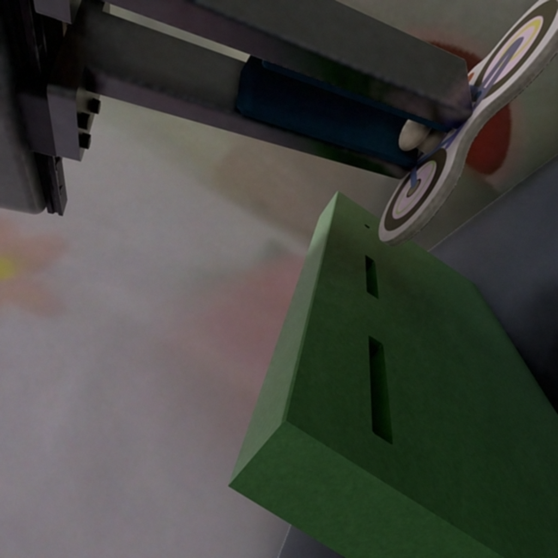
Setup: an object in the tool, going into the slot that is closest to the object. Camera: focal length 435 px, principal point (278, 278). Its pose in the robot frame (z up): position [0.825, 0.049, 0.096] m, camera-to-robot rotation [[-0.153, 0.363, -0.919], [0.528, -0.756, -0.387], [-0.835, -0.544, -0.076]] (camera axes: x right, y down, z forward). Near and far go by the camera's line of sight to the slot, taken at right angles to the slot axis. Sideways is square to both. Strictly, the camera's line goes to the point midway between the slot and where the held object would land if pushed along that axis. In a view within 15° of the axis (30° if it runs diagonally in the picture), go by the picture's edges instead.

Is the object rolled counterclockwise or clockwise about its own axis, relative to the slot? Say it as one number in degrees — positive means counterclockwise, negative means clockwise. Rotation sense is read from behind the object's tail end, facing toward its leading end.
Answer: +6
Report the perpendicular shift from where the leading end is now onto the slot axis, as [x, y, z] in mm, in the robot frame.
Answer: [0.1, 0.0, -3.5]
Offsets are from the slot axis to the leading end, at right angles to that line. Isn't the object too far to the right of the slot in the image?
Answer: No
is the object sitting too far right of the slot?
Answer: no
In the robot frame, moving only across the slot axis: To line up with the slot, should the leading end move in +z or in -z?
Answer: -z
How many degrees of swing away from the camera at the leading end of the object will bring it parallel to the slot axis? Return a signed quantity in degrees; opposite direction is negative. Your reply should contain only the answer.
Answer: +1
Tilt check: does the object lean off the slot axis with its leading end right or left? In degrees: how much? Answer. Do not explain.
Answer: right, 1°
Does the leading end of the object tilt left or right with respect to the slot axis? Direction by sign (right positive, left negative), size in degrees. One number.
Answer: +1
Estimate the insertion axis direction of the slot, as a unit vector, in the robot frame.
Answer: [-0.02, -1.00, 0.00]
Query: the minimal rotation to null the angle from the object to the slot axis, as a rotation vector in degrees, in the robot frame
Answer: [-1, 0, -1]
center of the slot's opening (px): (371, 274)
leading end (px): (383, 240)
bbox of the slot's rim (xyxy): [365, 254, 378, 299]
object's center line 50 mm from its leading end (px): (509, 75)
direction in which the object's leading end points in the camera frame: [-0.51, 0.76, 0.39]
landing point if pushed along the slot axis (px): (361, 268)
